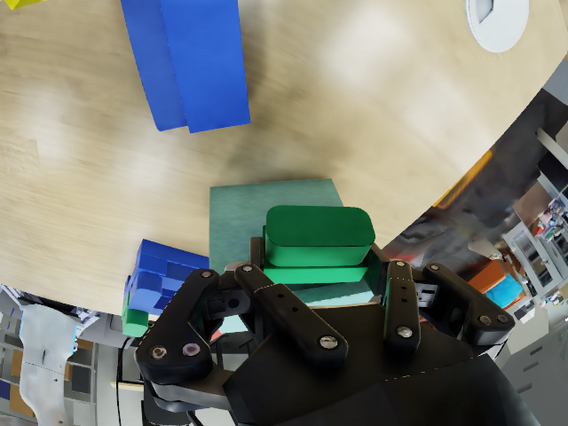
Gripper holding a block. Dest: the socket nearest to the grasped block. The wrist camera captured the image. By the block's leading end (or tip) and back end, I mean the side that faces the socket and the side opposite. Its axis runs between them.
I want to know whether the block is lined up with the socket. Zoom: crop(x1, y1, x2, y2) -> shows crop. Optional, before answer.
crop(190, 160, 400, 370)
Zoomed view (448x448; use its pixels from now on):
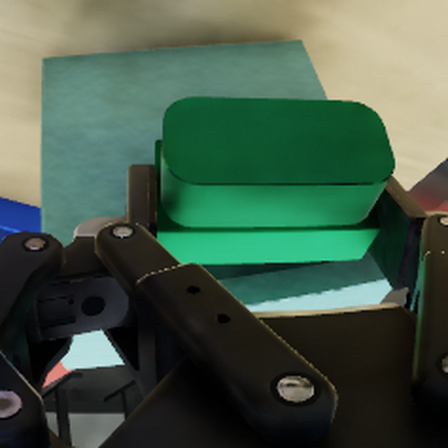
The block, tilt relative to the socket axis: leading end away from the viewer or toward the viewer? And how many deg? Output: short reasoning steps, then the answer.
If it were straight, the block would be seen about 32° from end-on
It's seen about 32° from end-on
Its back end leans 32 - 32 = 0°
Answer: 0°
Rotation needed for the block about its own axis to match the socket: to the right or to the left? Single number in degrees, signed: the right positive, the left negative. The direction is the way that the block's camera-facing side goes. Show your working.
Across its leading end, its midline runs from (153, 217) to (353, 215)
Matched to the socket, that would run from (154, 229) to (349, 204)
So it's rolled about 8° to the left
Answer: +8
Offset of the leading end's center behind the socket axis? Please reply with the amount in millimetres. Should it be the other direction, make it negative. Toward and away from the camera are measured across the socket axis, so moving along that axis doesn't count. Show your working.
Leading end at (256, 217), socket at (247, 226)
Gap along the axis ≈ 10.2 mm
Pushed straight in, it lands at (252, 233)
Its miss has a component of 5.4 px toward the viewer
Scale that way ≈ 2.64 px/mm
Offset = 5.4 / 2.64 = 2.0 mm
Answer: -2.0
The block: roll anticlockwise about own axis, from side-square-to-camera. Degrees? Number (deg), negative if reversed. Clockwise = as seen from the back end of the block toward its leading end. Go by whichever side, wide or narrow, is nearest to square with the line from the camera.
+21
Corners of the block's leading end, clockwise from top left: (154, 175), (344, 175), (362, 259), (153, 264)
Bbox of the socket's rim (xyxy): [138, 172, 356, 288]
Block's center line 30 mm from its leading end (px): (274, 160)
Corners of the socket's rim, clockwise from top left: (138, 194), (325, 172), (356, 257), (152, 288)
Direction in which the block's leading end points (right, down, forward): [-0.08, 0.65, 0.75]
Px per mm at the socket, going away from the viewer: 2.6
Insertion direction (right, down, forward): [-0.07, 0.66, 0.75]
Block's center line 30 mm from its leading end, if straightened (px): (273, 159)
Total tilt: 1°
